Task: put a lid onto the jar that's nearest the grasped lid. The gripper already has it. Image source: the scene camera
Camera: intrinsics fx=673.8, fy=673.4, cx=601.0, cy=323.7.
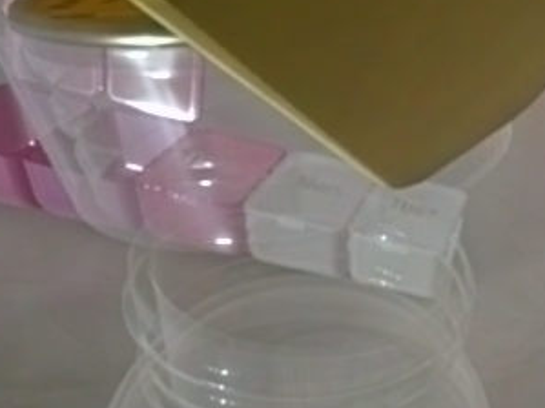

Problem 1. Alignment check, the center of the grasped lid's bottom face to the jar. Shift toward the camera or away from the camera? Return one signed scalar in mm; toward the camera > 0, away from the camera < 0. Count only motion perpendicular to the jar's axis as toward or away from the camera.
0.2
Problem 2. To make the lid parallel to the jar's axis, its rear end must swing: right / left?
Right
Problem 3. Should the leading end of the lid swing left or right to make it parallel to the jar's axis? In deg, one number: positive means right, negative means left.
-15
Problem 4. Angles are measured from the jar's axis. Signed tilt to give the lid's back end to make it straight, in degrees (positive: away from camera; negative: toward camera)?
-6°
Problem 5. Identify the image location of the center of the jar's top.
(313, 252)
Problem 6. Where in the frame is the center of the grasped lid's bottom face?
(309, 147)
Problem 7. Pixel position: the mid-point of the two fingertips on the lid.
(353, 85)
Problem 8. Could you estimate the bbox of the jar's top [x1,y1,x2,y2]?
[126, 173, 469, 359]
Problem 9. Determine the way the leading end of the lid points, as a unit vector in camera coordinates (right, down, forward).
[0.02, 0.79, 0.61]
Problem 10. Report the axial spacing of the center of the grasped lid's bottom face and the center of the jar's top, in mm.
12.3 mm
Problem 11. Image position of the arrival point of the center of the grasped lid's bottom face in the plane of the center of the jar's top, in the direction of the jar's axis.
(311, 250)
